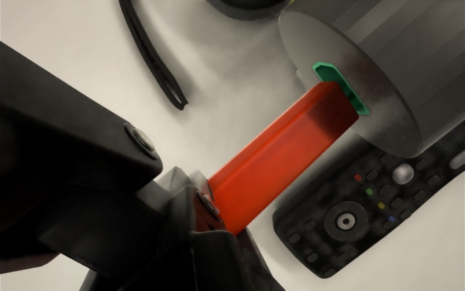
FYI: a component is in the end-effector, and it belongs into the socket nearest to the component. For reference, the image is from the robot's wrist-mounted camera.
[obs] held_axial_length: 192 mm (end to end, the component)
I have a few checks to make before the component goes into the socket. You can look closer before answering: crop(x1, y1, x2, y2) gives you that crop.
crop(140, 0, 400, 260)
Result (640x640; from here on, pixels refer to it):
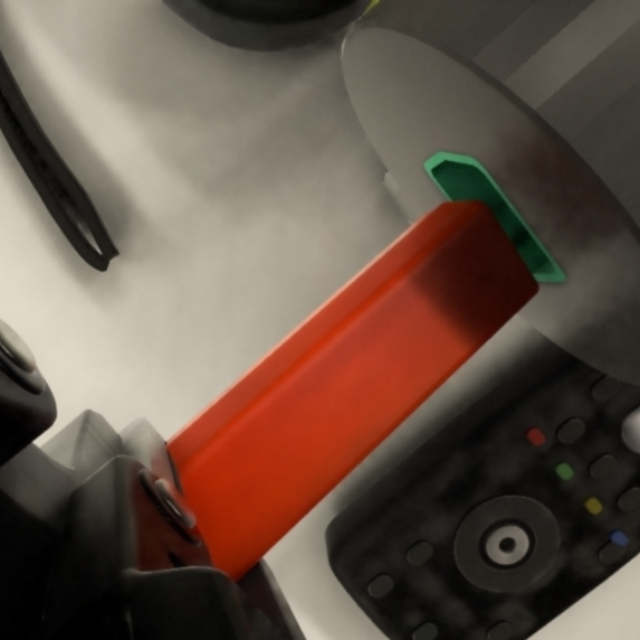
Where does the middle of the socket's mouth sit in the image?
(489, 218)
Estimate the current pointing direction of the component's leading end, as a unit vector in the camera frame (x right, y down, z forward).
[0.74, -0.64, 0.19]
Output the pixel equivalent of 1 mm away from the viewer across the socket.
1.8
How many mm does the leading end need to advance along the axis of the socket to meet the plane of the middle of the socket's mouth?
5 mm
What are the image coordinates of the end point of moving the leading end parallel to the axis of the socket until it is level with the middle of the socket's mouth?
(502, 231)
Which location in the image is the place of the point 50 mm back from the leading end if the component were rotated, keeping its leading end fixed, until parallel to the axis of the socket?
(247, 447)
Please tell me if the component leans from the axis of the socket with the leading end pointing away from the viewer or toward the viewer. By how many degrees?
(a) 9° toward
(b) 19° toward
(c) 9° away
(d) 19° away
d
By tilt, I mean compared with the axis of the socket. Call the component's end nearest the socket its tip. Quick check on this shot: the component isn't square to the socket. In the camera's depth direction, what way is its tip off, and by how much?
Away from the camera, 19°
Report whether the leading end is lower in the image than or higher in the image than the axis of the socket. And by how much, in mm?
Lower, 3 mm
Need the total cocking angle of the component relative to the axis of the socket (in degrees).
19°
